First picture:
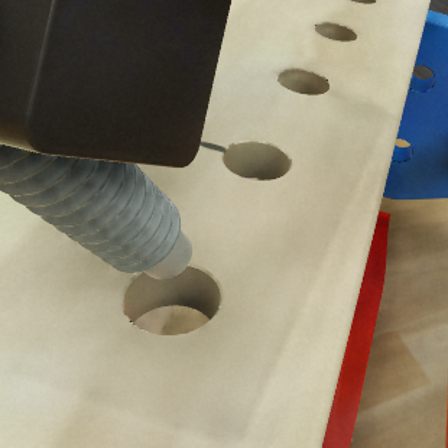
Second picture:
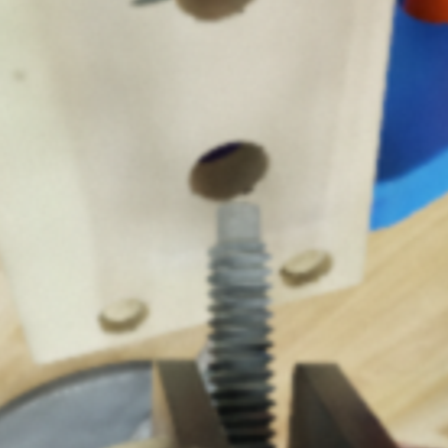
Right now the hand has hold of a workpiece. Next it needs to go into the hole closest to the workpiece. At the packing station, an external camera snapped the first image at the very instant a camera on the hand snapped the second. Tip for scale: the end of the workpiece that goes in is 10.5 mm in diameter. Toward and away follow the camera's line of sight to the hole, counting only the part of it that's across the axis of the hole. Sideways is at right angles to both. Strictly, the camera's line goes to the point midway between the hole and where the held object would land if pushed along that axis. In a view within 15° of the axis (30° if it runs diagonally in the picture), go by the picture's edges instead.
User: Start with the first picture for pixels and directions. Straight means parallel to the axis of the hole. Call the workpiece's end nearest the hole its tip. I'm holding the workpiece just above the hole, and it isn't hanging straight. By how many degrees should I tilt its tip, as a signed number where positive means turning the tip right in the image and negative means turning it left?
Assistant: -25°

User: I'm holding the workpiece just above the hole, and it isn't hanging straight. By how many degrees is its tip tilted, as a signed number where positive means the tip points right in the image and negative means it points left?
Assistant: 25°

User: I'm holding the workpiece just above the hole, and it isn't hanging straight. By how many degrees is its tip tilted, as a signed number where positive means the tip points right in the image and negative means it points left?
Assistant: 25°

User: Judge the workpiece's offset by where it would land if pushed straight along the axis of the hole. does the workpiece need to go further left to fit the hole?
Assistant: no

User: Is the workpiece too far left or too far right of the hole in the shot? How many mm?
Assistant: Left, 0.8 mm

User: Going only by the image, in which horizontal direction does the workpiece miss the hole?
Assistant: Leftward

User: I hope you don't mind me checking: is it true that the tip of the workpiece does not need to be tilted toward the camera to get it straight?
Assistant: No

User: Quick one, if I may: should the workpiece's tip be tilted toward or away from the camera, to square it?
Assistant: Toward
